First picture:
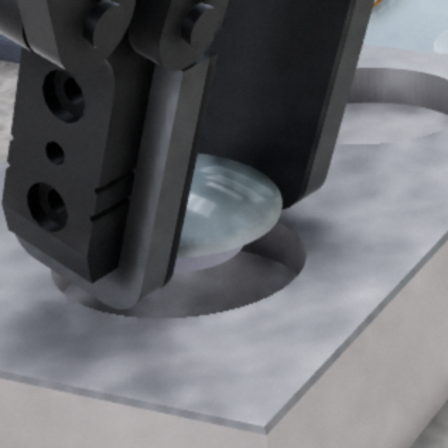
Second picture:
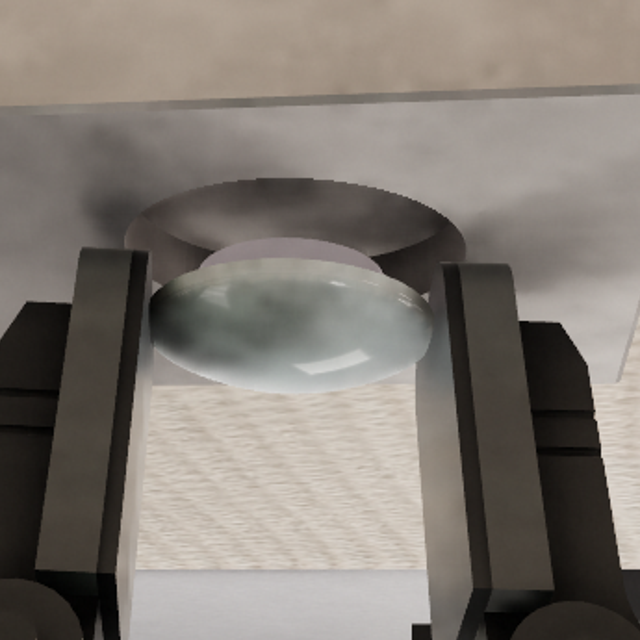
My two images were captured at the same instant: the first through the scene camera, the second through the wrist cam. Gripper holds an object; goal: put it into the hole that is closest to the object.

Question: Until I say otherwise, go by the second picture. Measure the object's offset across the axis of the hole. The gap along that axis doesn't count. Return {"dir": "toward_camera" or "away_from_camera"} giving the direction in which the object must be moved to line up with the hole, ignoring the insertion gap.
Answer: {"dir": "toward_camera"}

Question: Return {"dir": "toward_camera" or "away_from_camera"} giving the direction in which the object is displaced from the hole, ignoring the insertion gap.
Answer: {"dir": "away_from_camera"}

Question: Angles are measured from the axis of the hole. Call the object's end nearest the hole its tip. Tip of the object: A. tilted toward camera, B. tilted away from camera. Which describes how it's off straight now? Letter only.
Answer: B

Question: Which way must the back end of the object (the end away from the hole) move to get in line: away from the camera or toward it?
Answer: Away from the camera

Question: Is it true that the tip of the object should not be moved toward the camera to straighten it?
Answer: No
